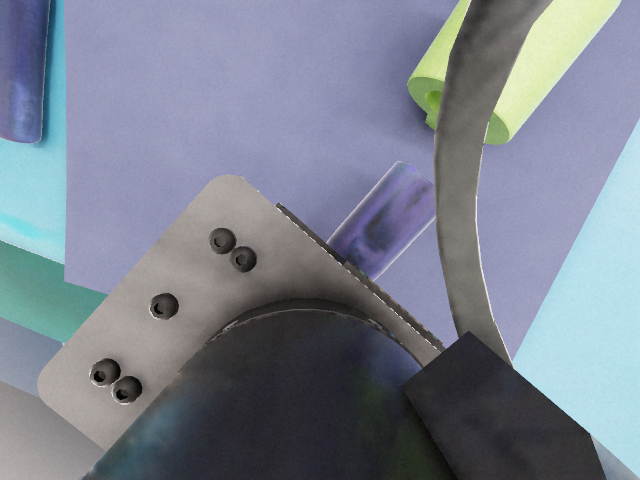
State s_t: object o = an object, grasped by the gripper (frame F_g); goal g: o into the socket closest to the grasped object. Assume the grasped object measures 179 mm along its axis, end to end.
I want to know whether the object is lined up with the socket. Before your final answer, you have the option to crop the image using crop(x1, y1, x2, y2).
crop(310, 30, 610, 330)
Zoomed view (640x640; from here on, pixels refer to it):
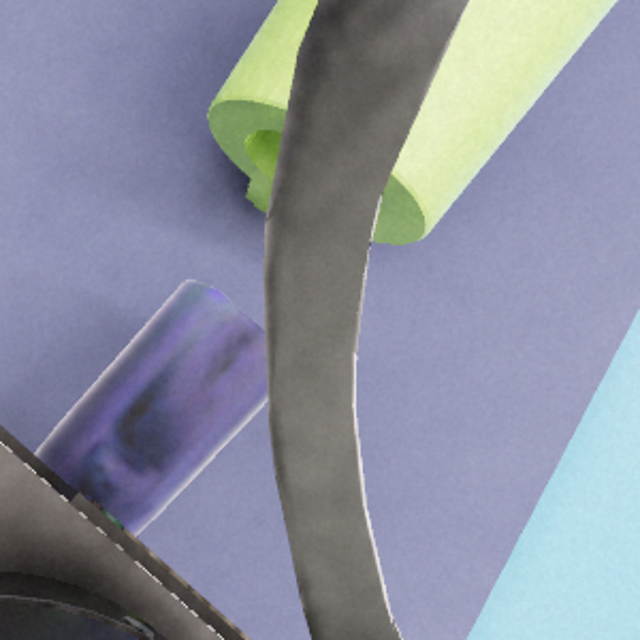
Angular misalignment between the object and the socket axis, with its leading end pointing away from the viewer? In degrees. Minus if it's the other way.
7
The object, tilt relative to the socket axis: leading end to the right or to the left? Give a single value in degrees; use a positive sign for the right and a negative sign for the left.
6
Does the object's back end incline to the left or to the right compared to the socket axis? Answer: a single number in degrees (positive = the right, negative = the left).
-6
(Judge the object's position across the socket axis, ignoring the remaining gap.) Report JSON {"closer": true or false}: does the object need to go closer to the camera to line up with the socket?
{"closer": false}
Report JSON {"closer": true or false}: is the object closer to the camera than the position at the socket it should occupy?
{"closer": true}
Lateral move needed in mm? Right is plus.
-7.0 mm
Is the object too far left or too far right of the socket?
right
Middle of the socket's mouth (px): (309, 177)
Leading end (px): (239, 324)
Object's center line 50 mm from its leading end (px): (96, 480)
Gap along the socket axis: 34.6 mm
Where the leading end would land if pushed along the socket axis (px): (341, 187)
